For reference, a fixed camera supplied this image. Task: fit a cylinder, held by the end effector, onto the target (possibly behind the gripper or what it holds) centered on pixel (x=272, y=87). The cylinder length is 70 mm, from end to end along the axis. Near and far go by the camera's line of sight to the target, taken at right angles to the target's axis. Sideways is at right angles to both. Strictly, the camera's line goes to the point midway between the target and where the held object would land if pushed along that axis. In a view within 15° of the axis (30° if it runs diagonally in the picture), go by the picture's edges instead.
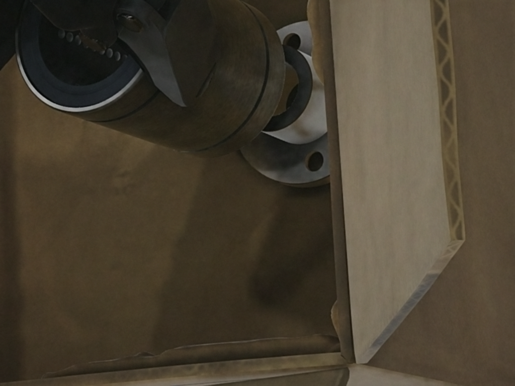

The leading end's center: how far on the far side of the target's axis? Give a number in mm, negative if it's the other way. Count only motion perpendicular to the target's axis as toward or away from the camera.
+14.4
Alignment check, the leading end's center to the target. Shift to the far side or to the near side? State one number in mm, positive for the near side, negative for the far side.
+14.4
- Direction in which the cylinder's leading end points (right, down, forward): [0.50, 0.16, 0.85]
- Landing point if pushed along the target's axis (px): x=231, y=86
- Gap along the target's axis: 10.2 mm
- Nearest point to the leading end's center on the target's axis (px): x=256, y=80
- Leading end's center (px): x=215, y=78
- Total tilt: 1°
